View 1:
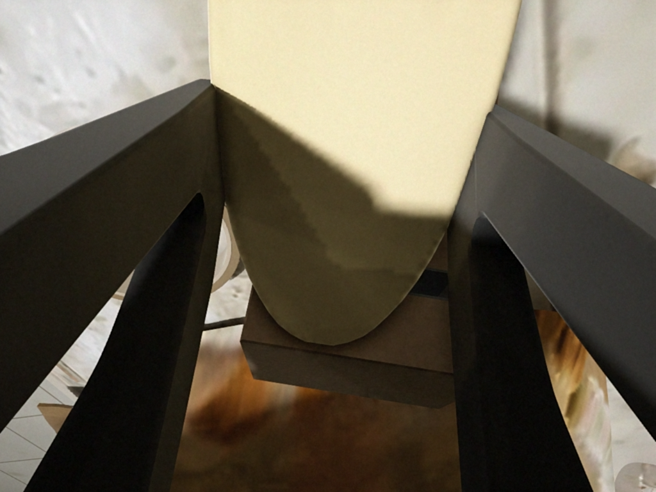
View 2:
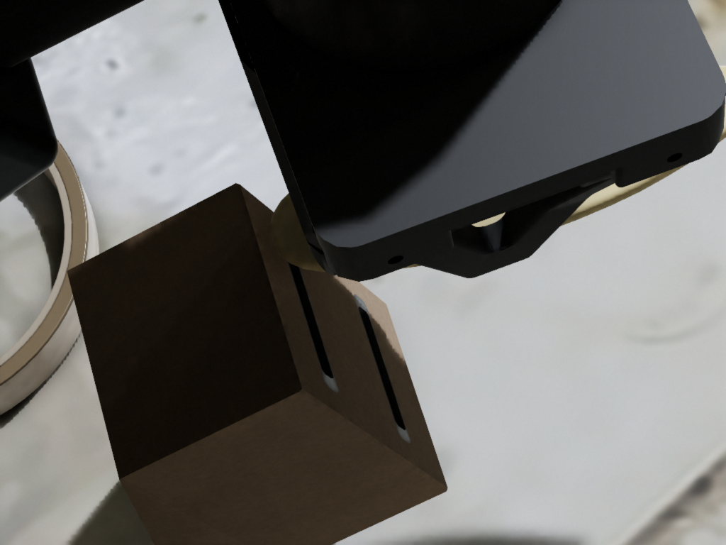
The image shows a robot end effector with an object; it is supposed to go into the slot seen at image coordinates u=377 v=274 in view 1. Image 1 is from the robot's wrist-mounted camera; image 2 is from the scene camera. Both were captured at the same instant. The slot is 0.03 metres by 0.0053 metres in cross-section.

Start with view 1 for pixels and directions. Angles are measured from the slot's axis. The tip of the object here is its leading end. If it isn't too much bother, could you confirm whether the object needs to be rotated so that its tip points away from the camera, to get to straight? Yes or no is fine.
Yes
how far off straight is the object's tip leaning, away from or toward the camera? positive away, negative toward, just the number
-20°
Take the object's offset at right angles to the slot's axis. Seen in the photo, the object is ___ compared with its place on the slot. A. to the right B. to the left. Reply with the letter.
B
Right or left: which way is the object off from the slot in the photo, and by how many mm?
Left, 6 mm
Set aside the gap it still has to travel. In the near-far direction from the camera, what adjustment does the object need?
Move it farther from the camera.
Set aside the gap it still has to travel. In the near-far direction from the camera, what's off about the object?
It's too near the camera.
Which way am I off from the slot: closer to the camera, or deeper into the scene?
Closer to the camera.
